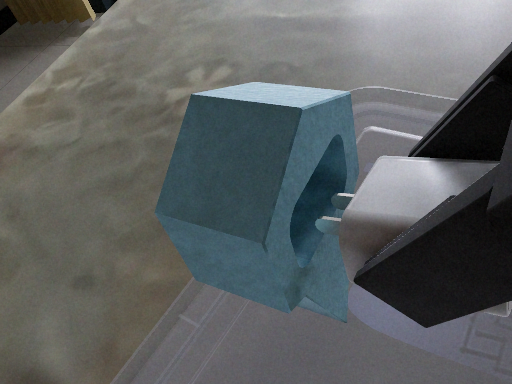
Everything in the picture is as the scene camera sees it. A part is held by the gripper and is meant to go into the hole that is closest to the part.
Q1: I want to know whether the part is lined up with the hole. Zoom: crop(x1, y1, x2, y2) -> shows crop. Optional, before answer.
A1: crop(200, 110, 440, 350)
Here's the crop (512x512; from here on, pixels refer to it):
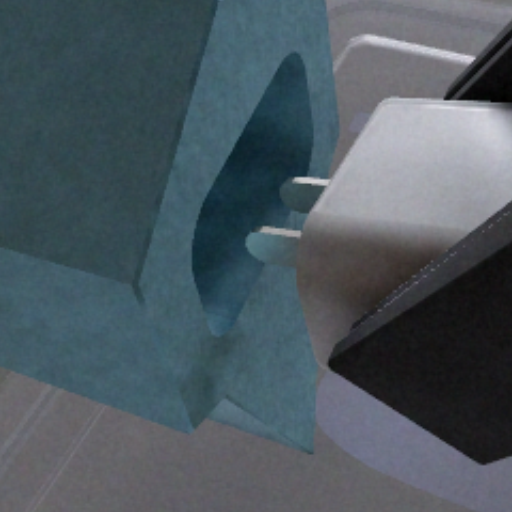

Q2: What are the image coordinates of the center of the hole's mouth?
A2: [259, 192]

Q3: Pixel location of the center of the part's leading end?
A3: [265, 217]

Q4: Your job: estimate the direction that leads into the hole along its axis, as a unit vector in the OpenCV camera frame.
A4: [-0.86, -0.20, 0.47]

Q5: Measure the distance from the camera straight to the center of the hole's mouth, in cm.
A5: 15.6 cm

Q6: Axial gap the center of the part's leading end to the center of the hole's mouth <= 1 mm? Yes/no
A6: yes

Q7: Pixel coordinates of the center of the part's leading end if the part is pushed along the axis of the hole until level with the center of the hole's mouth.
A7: [263, 216]

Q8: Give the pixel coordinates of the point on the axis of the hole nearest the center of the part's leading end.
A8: [261, 192]

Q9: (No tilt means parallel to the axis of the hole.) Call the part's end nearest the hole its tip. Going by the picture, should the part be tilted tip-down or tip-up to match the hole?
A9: tip-up

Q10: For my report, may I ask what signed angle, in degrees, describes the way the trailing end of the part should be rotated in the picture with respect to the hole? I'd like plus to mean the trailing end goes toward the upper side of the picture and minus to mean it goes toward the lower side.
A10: -5°

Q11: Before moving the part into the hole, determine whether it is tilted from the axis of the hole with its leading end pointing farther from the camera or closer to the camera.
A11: farther

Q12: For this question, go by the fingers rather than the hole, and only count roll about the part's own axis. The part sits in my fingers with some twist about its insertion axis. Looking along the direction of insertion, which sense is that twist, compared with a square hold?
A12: Clockwise

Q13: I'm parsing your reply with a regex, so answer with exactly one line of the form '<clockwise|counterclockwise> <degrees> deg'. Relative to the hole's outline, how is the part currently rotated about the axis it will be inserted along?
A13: clockwise 10 deg

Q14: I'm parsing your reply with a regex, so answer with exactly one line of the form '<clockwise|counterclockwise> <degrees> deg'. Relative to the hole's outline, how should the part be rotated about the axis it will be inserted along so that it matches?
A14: counterclockwise 10 deg

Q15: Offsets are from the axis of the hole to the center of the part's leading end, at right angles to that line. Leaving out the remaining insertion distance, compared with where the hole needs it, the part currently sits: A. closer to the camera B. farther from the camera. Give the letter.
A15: B
